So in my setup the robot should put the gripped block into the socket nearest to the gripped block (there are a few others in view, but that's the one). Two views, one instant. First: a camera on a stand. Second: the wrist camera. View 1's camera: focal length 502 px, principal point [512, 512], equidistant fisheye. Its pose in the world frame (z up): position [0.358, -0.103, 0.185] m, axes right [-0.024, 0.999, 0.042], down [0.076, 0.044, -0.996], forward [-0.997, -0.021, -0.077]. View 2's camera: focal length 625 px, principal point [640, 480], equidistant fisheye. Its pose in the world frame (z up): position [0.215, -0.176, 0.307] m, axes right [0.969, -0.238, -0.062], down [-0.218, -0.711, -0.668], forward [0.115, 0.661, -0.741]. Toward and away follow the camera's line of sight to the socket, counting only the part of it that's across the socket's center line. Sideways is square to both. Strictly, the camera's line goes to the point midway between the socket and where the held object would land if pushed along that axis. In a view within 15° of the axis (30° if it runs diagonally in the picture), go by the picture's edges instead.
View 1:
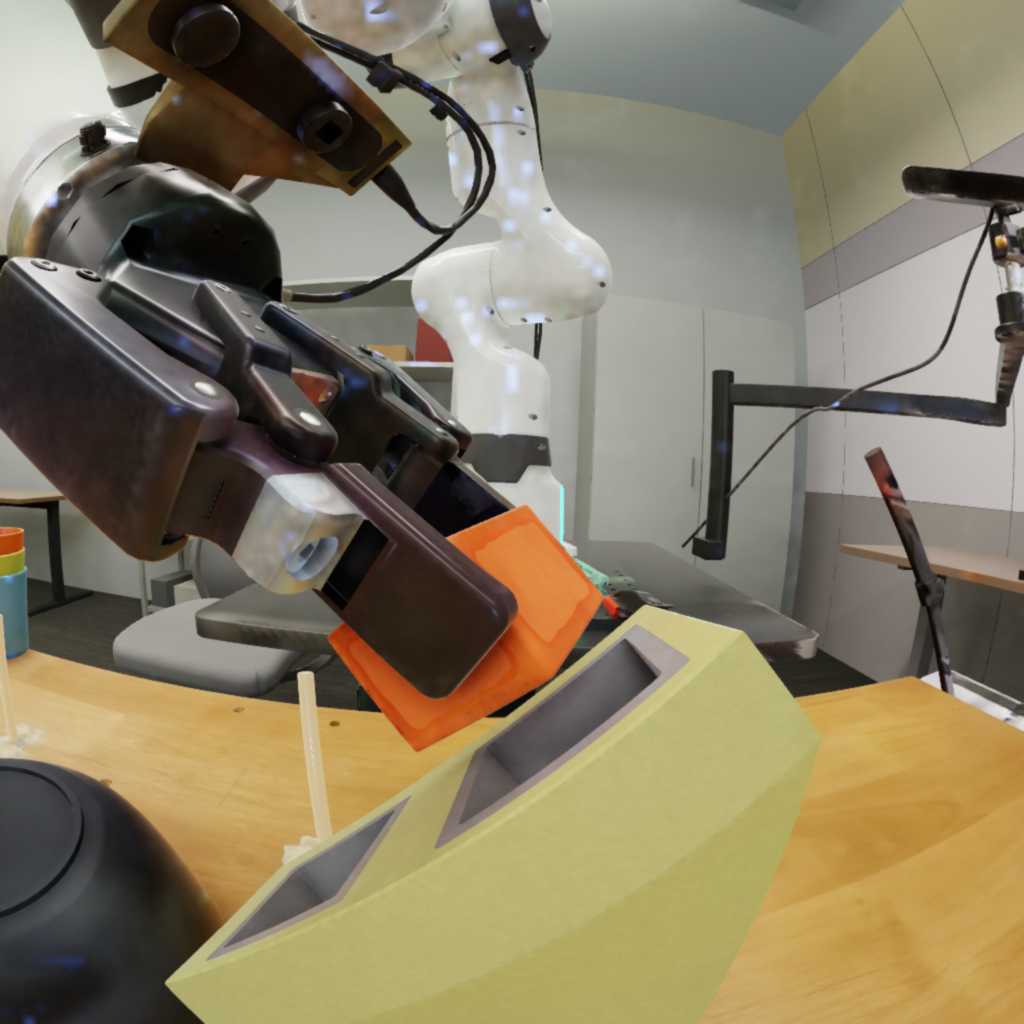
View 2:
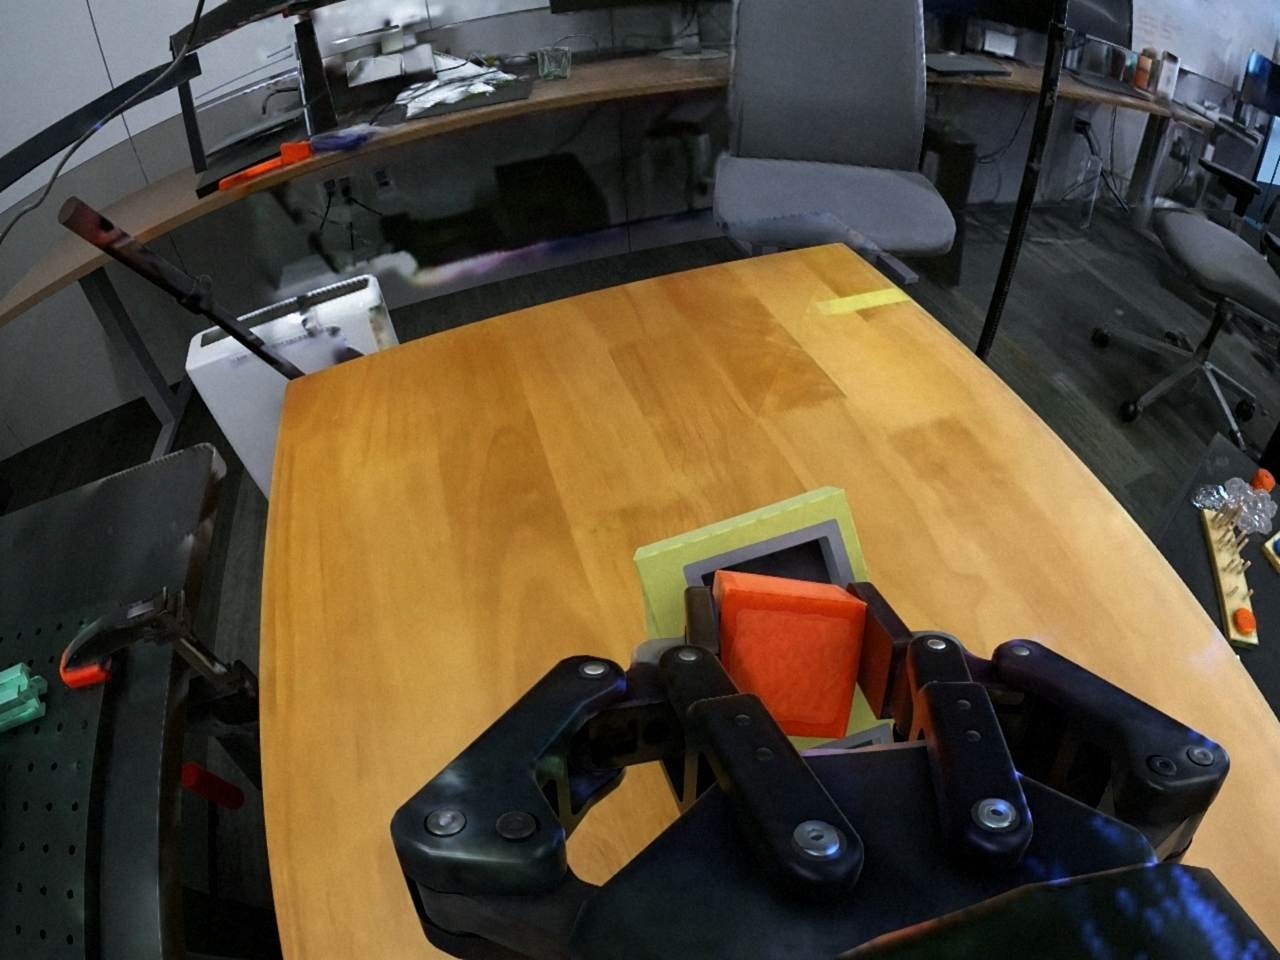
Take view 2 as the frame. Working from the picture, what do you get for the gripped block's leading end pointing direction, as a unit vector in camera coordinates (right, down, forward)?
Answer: [0.03, 0.00, 1.00]
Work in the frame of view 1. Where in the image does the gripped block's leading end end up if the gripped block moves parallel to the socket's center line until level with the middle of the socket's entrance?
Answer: [550, 714]
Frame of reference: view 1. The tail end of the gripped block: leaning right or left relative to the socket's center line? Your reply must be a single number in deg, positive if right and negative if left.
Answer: 1
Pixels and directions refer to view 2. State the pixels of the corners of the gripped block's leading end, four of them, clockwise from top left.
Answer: [715, 569], [838, 582], [817, 704], [696, 694]
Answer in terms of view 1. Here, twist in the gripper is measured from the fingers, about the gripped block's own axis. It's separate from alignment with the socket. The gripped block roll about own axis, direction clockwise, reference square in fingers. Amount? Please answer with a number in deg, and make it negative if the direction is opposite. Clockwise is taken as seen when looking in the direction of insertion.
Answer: 7
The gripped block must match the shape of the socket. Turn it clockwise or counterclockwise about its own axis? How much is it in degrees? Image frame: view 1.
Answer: Counterclockwise, 25 degrees
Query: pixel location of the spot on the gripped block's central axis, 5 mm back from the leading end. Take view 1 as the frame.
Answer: [500, 656]
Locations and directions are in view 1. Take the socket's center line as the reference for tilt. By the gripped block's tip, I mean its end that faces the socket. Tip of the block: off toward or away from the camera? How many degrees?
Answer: Away, 3°
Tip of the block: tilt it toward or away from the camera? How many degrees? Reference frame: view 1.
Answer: Toward, 3°
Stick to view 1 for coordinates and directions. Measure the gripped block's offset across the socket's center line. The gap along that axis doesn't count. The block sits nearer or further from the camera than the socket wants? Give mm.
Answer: Further, 7.2 mm.
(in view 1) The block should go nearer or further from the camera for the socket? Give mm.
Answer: Nearer, 7.2 mm.
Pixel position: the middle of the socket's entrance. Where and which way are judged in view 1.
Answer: [557, 719]
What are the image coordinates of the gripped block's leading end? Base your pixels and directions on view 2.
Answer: [768, 639]
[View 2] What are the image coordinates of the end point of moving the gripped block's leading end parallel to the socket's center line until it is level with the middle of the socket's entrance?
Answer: [763, 629]
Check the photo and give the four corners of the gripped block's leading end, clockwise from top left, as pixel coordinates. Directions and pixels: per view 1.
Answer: [490, 674], [606, 597], [557, 676], [415, 755]
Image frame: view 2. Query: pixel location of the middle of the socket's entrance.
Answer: [783, 617]
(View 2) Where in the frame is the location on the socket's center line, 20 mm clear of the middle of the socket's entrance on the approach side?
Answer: [795, 635]
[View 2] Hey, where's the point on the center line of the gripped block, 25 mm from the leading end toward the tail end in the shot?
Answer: [785, 663]
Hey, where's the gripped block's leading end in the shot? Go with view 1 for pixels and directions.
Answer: [515, 675]
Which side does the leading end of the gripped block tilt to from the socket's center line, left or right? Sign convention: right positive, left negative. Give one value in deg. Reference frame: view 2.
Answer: -3
